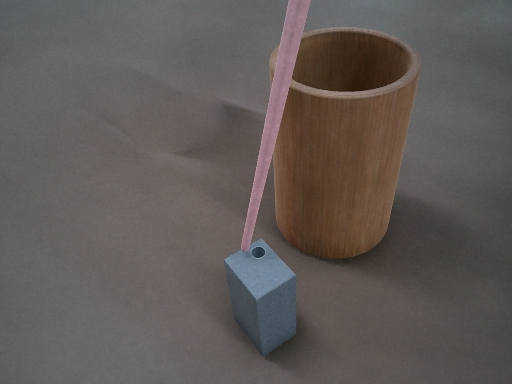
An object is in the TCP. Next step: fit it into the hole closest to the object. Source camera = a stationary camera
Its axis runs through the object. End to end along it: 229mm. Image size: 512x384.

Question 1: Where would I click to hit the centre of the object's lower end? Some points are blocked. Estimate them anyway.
(244, 251)

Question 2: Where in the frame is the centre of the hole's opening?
(258, 252)

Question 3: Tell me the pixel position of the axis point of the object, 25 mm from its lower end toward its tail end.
(252, 213)

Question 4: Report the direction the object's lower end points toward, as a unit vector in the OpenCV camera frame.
[-0.18, 0.81, 0.55]

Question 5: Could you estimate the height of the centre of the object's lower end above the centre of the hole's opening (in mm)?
3.0

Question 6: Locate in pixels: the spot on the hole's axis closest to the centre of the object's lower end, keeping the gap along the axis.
(257, 248)

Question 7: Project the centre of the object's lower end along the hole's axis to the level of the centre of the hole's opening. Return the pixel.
(244, 255)

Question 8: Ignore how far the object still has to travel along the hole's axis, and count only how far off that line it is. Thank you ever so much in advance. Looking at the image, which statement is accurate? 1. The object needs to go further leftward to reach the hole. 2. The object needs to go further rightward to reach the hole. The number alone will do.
2

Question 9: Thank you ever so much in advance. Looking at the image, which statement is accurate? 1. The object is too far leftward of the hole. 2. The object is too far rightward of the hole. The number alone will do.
1

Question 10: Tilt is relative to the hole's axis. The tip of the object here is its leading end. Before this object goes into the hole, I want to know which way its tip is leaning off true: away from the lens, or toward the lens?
Toward the lens

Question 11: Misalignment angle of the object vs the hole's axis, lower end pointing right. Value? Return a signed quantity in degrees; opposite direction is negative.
-15

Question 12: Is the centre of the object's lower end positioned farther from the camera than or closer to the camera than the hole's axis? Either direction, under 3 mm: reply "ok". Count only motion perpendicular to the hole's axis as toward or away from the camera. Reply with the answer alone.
ok
